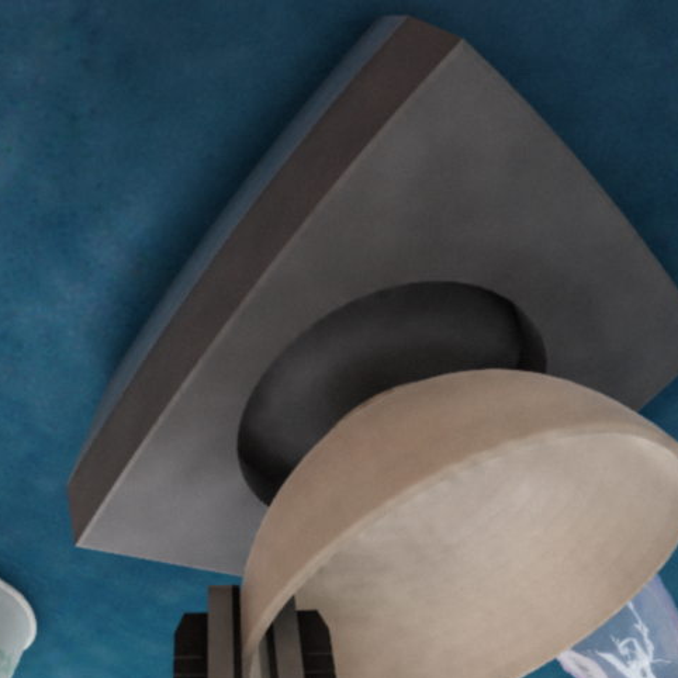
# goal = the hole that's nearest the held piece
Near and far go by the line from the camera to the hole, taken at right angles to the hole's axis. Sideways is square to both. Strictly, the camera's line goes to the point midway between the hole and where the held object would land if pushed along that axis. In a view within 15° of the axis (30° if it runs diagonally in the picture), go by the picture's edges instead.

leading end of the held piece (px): (405, 456)
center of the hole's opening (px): (401, 418)
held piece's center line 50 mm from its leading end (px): (487, 603)
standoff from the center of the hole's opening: 1.0 mm
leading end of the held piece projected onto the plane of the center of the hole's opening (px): (403, 453)
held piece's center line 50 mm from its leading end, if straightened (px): (484, 605)

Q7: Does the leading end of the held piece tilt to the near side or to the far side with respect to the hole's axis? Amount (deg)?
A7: 0 degrees

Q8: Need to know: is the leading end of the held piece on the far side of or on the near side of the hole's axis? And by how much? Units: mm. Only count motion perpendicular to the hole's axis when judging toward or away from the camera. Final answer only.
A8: far side, 13.6 mm

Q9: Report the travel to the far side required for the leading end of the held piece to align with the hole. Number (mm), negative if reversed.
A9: -13.6
